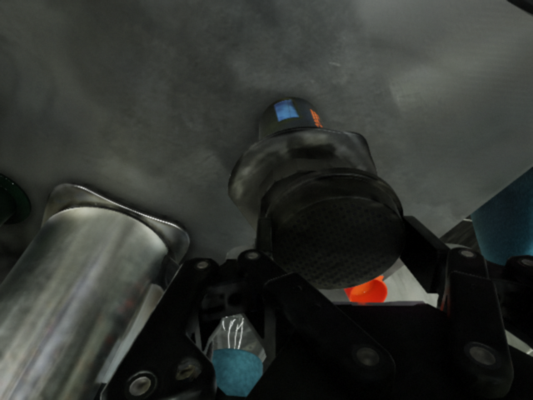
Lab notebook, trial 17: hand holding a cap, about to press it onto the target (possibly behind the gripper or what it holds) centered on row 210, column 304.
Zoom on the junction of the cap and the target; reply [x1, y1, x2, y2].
[210, 90, 420, 300]
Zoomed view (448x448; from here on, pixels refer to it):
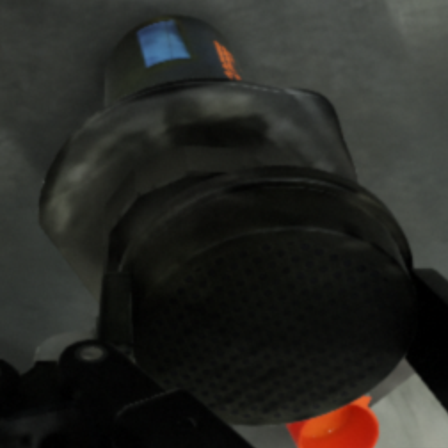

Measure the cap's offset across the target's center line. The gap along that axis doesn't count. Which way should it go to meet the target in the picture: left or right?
Left

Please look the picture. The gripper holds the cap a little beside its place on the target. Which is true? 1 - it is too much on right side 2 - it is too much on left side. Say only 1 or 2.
1

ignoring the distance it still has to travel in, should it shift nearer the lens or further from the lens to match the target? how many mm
further from the lens, 11 mm

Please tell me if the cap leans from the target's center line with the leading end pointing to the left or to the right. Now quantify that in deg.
1° right

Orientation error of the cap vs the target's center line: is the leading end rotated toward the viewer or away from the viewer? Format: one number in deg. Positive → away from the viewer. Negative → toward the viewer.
-1

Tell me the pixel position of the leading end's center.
[259, 287]

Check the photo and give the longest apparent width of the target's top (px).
205

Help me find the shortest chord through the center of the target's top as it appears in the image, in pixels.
158

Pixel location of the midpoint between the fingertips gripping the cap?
[259, 290]

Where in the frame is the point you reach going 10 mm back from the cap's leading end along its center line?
[266, 315]

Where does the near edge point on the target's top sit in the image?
[181, 172]

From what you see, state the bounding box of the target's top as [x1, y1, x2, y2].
[102, 170, 305, 328]

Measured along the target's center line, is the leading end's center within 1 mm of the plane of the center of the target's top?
No

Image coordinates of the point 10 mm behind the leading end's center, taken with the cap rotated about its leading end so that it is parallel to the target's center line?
[267, 314]

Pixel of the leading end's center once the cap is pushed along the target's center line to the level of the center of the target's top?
[241, 219]
